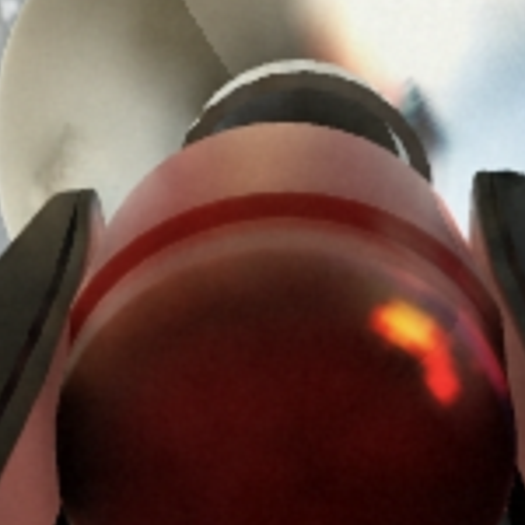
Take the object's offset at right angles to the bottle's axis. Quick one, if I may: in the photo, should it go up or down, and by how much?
Up, 5.2 mm
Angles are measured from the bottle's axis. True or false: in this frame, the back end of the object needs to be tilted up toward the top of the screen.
True
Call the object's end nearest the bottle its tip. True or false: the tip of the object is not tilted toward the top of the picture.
False
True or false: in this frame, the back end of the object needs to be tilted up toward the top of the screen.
True
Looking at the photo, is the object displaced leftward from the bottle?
Yes
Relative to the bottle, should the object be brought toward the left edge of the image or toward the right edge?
It should be brought toward the right edge.
